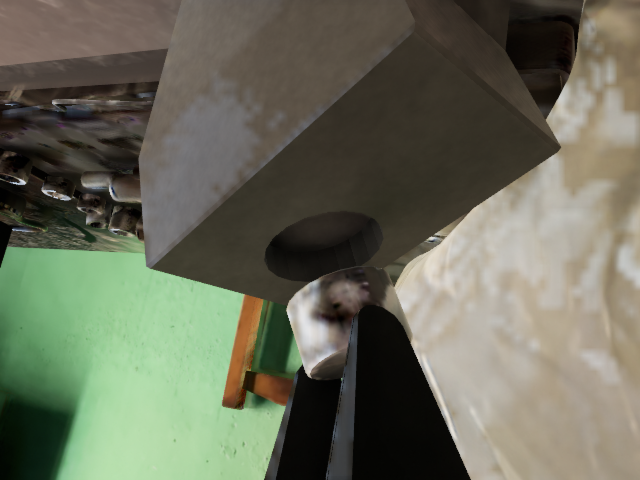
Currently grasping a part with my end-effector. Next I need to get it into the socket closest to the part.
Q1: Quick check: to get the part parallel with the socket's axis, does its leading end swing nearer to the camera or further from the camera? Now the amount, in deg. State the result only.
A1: Further, 6°
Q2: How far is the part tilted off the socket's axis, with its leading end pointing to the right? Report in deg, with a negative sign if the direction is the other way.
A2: -5
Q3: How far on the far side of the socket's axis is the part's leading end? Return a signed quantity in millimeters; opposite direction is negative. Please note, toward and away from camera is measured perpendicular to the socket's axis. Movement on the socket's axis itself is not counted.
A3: -6.1
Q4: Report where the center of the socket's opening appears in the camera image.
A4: (324, 249)
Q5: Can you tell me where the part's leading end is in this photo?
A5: (337, 291)
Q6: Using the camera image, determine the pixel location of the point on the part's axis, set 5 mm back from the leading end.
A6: (346, 318)
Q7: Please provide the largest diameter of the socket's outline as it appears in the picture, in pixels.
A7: 121 px
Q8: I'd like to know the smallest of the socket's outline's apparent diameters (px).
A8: 65 px
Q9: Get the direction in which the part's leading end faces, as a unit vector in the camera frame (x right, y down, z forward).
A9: [-0.31, -0.84, 0.45]
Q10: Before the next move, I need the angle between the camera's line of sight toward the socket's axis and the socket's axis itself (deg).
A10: 58°
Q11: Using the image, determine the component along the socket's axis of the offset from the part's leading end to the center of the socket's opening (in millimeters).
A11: 12.6 mm
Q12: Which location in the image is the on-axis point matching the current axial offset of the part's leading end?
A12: (340, 307)
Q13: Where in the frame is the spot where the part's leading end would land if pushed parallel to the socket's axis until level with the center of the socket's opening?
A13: (321, 231)
